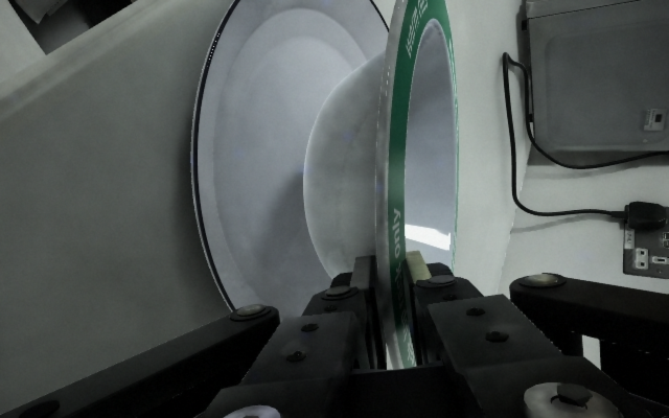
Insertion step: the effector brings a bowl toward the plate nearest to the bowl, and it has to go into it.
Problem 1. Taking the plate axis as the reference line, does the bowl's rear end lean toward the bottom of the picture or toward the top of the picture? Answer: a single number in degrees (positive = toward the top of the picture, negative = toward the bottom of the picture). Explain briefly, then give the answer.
Leading end at (337, 185)
30 mm back along its center line: (401, 185)
If it were straight, that would be at (397, 187)
The difference has a component of 1.3 px toward the top of the picture
At about 2.34 px/mm, that's 1.3 / 2.34 = 0.6 mm
Its rear end leans asin(0.6 / 30) = 1° that way, so its leading end points toward the bottom of the picture
=> 1
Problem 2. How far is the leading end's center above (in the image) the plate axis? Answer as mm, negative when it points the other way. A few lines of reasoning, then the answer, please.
Leading end at (337, 185), plate at (345, 167)
Gap along the axis ≈ 12.2 mm
Pushed straight in, it lands at (315, 184)
Its miss has a component of 17.5 px toward the bottom of the picture
Scale that way ≈ 2.0 px/mm
Offset = 17.5 / 2.0 = 8.8 mm
=> -8.8
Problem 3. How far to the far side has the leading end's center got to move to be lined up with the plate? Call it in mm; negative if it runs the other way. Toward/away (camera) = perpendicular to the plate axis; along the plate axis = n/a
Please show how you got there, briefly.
Leading end at (337, 185), plate at (345, 167)
Gap along the axis ≈ 12.2 mm
Pushed straight in, it lands at (315, 184)
Its miss has a component of 29.1 px to the near side
Scale that way ≈ 1.08 px/mm
Offset = 29.1 / 1.08 = 26.9 mm
=> 26.9
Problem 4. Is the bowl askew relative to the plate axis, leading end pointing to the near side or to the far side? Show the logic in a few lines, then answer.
If it were straight, the bowl would be seen about 58° from end-on
It's seen about 68° from end-on
Its rear end leans 68 - 58 = 10° to the far side, so its leading end points to the near side
=> Near side
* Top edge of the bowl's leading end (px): (337, 102)
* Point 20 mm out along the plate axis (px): (379, 167)
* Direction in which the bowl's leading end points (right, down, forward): [-0.93, -0.03, 0.38]
